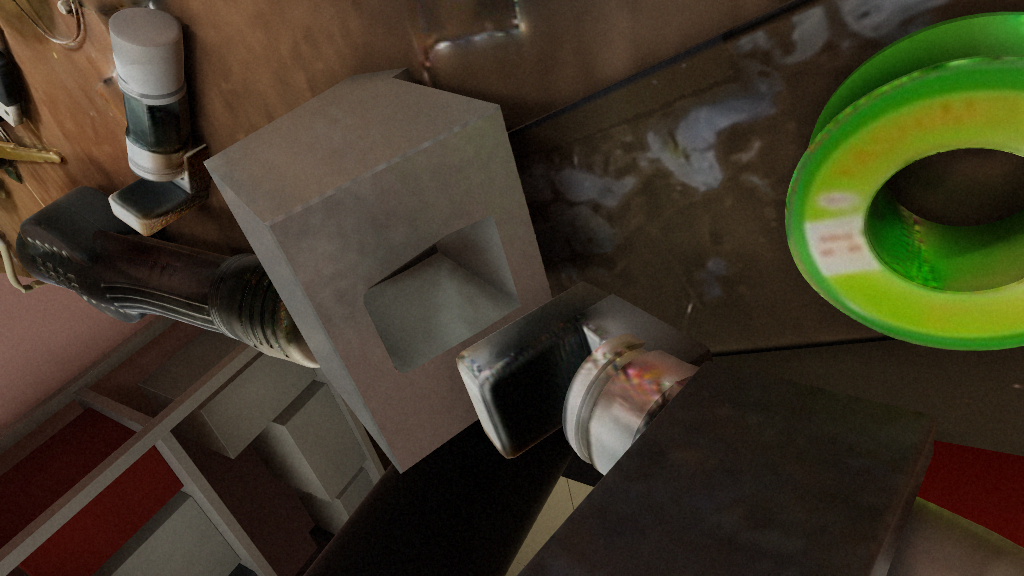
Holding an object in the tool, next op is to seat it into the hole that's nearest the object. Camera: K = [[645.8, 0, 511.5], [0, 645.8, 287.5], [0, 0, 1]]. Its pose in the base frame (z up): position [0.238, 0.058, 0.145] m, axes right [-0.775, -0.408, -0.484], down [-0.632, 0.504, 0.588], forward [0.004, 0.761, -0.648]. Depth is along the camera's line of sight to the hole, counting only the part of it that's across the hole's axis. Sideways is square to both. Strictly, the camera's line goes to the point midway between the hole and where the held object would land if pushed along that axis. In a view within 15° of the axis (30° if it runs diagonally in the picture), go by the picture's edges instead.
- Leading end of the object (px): [530, 357]
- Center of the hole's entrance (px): [446, 297]
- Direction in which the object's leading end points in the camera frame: [-0.50, -0.30, 0.81]
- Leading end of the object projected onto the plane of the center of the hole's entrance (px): [457, 303]
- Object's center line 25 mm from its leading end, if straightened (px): [634, 433]

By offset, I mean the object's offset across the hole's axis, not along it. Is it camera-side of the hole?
No.

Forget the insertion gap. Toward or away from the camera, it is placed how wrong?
Too far away from the camera

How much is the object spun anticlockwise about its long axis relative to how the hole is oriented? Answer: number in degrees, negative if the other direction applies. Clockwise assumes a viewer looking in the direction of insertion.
-1.9

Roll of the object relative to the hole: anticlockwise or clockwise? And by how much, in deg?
Clockwise, 1.9°

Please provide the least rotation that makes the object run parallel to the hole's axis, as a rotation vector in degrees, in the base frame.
[0, -4, -5]

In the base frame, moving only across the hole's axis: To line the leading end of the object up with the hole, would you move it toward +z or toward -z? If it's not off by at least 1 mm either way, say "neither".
+z

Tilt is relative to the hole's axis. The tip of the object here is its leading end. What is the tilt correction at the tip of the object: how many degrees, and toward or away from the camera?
5.7° toward the camera
